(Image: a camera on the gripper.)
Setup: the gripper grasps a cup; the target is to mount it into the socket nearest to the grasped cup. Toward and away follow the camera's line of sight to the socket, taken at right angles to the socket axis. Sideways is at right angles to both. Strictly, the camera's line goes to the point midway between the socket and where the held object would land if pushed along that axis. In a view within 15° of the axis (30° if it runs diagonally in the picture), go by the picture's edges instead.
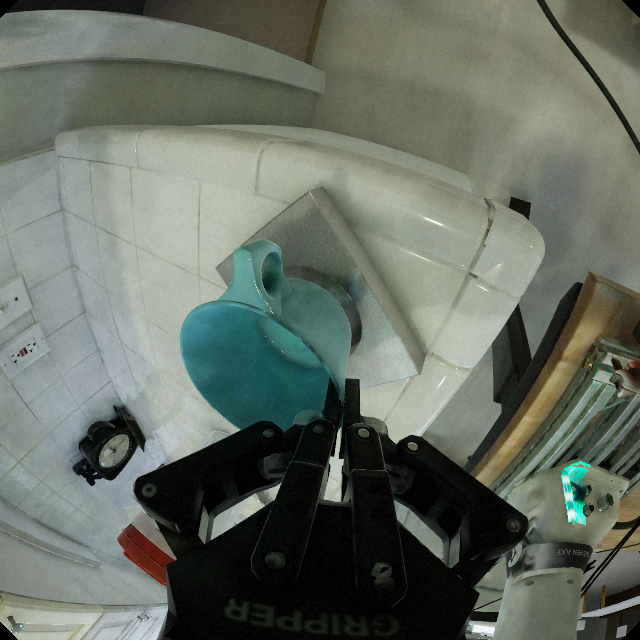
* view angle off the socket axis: 42°
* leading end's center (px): [302, 323]
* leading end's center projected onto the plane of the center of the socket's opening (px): [310, 315]
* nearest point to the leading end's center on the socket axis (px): [300, 326]
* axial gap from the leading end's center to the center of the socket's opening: 12 mm
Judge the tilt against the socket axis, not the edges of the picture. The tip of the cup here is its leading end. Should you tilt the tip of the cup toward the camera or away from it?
toward
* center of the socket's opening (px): [308, 318]
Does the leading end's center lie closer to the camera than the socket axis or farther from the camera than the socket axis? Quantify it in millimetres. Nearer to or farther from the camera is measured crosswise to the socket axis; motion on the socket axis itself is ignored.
closer, 3 mm
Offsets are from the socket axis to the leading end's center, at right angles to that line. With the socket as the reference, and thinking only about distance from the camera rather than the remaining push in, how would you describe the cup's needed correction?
Further from the camera
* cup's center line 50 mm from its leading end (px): [265, 371]
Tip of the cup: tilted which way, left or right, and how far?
3° to the left
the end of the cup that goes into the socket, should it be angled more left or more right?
right
